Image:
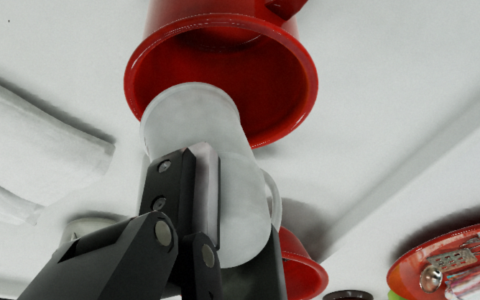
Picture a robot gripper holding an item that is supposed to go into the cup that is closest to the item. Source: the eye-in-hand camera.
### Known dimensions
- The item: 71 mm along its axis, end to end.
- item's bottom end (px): (189, 127)
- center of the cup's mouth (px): (218, 98)
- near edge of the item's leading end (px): (186, 81)
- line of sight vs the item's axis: 32.4 degrees
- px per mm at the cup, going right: 2.1
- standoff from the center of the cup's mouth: 18.6 mm
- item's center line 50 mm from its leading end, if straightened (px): (183, 229)
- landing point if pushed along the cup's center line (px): (191, 97)
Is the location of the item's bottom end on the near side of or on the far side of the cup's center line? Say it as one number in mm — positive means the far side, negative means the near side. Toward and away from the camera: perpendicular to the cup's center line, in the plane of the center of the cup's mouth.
+0.3
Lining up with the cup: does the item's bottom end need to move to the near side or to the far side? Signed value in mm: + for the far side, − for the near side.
-0.3
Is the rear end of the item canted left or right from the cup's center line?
right
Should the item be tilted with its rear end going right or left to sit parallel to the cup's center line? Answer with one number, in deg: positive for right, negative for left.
-13.2
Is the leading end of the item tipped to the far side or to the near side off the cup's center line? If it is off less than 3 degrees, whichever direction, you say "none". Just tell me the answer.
far side
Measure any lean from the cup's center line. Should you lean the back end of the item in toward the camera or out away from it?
away
